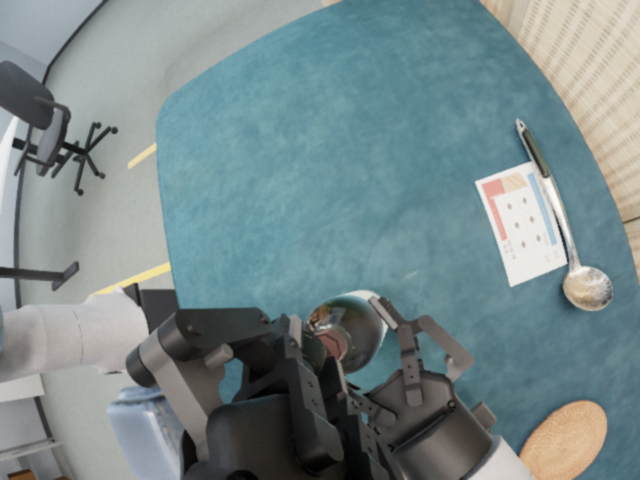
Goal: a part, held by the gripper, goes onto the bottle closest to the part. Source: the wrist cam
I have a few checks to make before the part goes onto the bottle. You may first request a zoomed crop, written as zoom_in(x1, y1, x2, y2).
zoom_in(270, 290, 370, 390)
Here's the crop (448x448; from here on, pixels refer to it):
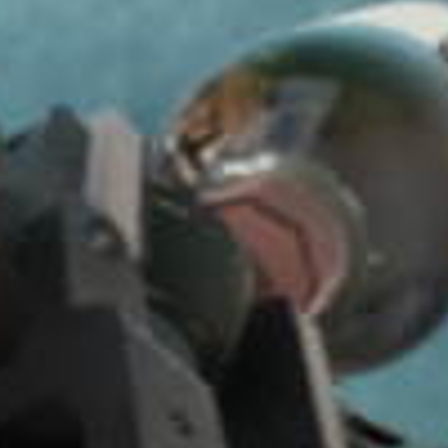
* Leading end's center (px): x=145, y=262
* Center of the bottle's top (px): x=237, y=274
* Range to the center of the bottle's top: 19.5 cm
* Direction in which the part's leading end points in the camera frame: [0.23, -0.34, 0.91]
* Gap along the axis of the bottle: 17 mm
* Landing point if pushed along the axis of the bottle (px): x=186, y=237

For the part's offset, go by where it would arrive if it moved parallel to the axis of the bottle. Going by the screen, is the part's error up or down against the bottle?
The error is up on the screen.

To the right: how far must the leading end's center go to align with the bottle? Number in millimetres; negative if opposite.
8

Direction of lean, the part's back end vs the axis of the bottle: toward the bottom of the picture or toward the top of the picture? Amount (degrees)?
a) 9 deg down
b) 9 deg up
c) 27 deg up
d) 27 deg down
d
